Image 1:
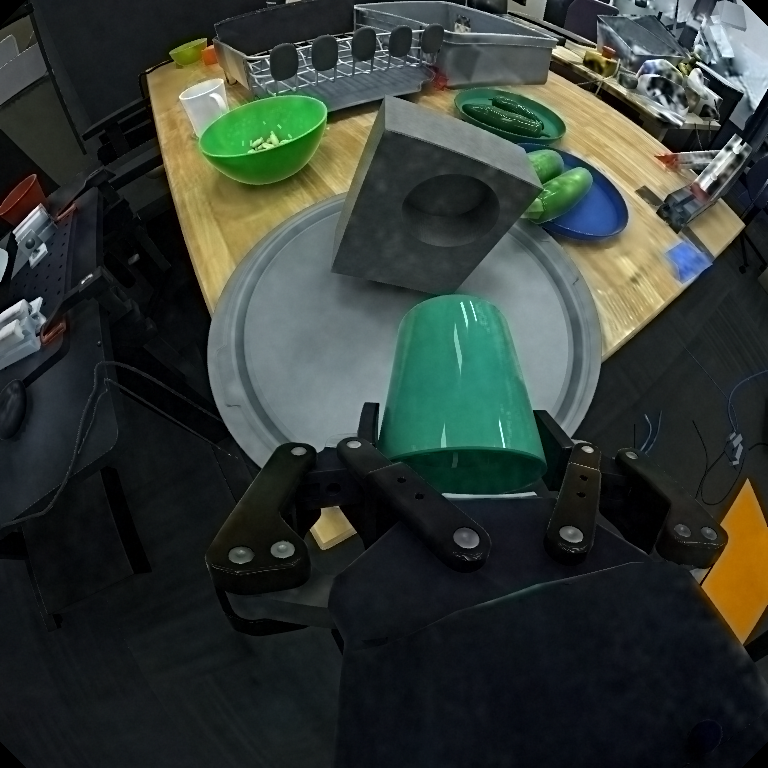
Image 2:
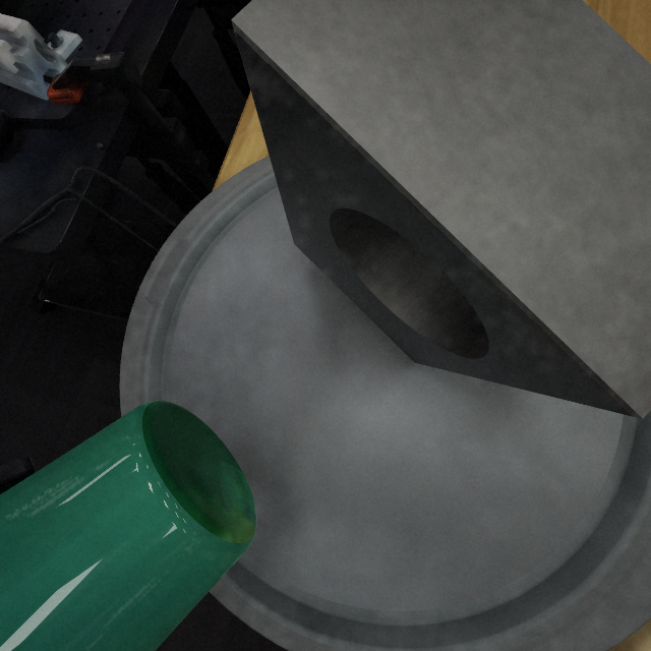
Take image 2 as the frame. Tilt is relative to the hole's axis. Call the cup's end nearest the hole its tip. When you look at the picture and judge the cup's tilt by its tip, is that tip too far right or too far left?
The tip is too far right.

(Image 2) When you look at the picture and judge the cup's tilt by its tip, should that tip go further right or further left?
The tip should go further left.

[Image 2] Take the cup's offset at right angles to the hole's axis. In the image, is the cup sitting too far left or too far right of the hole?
Left

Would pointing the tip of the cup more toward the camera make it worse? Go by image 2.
No

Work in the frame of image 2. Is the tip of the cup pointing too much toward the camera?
No

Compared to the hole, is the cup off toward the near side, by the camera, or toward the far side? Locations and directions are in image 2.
Toward the far side, 6.1 mm.

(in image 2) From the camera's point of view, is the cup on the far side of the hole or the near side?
The far side
